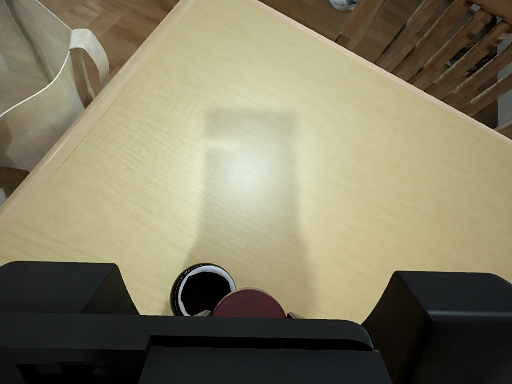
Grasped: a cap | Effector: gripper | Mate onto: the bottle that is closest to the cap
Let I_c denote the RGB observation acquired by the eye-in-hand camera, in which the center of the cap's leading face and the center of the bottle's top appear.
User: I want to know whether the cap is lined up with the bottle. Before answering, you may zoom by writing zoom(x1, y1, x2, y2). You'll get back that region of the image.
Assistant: zoom(110, 174, 320, 384)
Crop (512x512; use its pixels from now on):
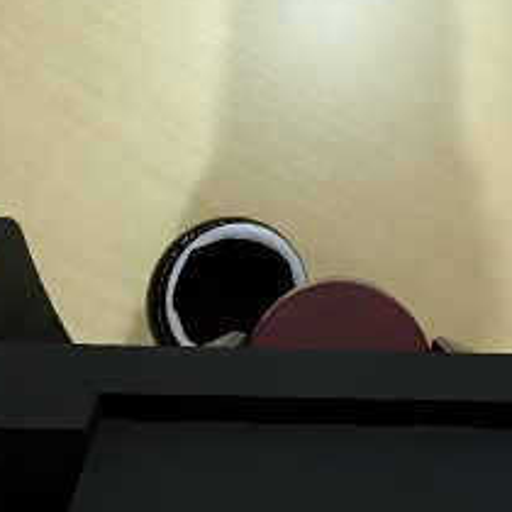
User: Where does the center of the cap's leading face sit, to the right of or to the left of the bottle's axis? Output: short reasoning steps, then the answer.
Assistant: Leading end at x=338, y=375, bottle at x=238, y=294
Gap along the axis ≈ 32.7 mm
Pushed straight on, it lands at x=308, y=367
Its miss has a component of 73.0 px to the right
Scale that way ≈ 3.87 px/mm
Offset = 73.0 / 3.87 = 18.9 mm
=> right
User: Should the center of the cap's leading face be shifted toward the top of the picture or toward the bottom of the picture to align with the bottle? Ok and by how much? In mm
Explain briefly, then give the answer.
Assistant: Leading end at x=338, y=375, bottle at x=238, y=294
Gap along the axis ≈ 32.7 mm
Pushed straight on, it lands at x=308, y=367
Its miss has a component of 73.3 px toward the bottom of the picture
Scale that way ≈ 4.19 px/mm
Offset = 73.3 / 4.19 = 17.5 mm
=> 17.5 mm up
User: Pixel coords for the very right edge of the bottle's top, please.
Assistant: x=308, y=295
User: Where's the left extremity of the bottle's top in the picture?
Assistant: x=166, y=293
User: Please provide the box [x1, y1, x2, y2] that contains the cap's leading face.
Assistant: [243, 275, 432, 481]
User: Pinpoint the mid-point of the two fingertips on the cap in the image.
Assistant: x=333, y=351
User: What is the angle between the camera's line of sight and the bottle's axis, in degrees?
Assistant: 6
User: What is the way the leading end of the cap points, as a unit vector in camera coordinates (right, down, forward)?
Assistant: [-0.03, 0.25, 0.97]
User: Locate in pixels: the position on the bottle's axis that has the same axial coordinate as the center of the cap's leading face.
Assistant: x=254, y=288
